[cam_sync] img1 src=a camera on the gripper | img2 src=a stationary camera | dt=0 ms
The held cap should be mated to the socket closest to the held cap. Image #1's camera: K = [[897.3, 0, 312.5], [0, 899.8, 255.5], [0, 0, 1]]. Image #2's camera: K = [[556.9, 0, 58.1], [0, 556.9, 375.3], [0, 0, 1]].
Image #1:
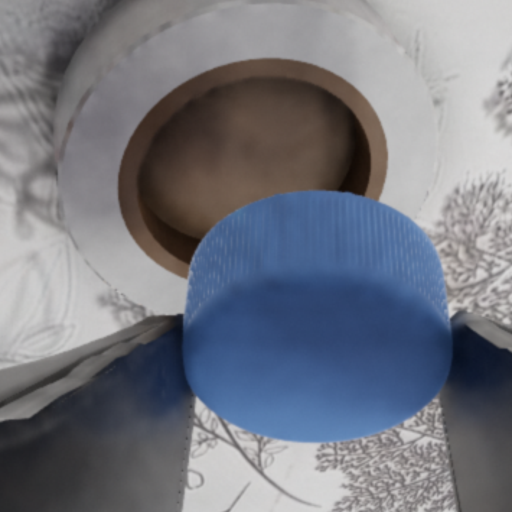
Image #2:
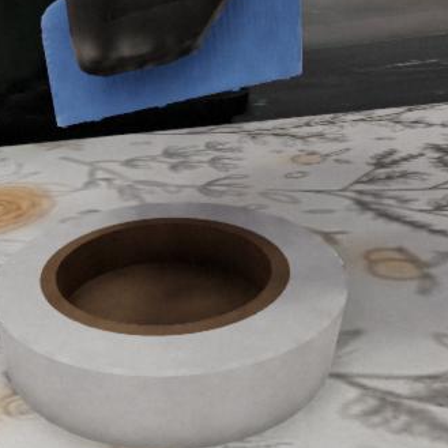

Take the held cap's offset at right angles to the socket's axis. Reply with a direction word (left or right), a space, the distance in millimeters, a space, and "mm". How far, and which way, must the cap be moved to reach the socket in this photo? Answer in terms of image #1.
left 2.8 mm

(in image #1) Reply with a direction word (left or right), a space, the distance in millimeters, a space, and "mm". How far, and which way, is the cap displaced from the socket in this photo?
right 2.8 mm

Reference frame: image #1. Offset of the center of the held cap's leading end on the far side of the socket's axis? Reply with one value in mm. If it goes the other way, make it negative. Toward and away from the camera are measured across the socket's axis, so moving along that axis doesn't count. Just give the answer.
-1.1

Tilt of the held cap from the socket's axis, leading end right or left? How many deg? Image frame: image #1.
right, 14°

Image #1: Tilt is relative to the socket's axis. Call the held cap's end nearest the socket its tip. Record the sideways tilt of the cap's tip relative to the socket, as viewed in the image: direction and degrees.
Right, 14°

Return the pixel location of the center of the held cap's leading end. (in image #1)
[315, 284]

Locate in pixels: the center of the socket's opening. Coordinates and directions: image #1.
[257, 183]

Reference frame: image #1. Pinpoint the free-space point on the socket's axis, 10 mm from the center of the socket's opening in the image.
[271, 223]

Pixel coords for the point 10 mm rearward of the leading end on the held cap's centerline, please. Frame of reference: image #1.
[316, 345]

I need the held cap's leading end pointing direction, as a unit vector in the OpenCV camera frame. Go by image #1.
[-0.01, -0.71, 0.71]

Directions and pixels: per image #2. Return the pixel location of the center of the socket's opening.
[159, 267]

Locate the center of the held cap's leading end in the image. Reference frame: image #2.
[173, 103]

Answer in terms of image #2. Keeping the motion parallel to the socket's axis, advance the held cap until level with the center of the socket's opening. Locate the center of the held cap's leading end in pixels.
[172, 272]

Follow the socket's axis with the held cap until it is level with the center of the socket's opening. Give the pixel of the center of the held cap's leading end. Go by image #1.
[272, 171]

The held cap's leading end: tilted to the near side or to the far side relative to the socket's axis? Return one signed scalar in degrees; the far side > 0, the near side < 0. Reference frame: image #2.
-13

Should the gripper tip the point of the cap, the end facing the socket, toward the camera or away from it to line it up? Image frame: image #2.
Away from it
